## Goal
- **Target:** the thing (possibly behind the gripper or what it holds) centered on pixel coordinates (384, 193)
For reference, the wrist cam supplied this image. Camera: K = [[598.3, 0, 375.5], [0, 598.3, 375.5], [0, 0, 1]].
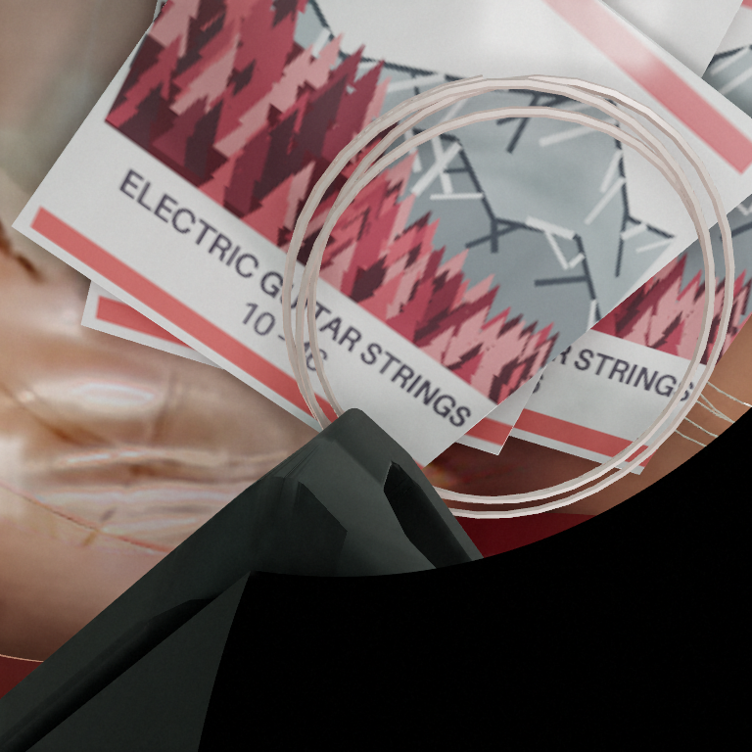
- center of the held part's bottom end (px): (502, 313)
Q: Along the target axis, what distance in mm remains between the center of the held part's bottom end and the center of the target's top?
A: Can't tell exactly from nearly end-on: roughly 20 to 33 mm. A side view would settle it.
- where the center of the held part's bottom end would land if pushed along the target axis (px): (483, 281)
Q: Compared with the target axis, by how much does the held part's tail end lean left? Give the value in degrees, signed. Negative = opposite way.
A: -1
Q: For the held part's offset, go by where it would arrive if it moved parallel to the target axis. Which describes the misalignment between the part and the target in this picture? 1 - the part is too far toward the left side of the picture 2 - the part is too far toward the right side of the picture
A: 2
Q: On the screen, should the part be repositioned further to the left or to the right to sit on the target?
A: It should be repositioned further to the left.
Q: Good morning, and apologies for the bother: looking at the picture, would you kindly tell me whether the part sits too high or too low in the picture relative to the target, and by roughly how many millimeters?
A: Too low, by 16.5 mm
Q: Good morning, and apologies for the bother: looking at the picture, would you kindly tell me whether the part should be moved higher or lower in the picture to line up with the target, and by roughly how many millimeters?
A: Higher, by 16.5 mm
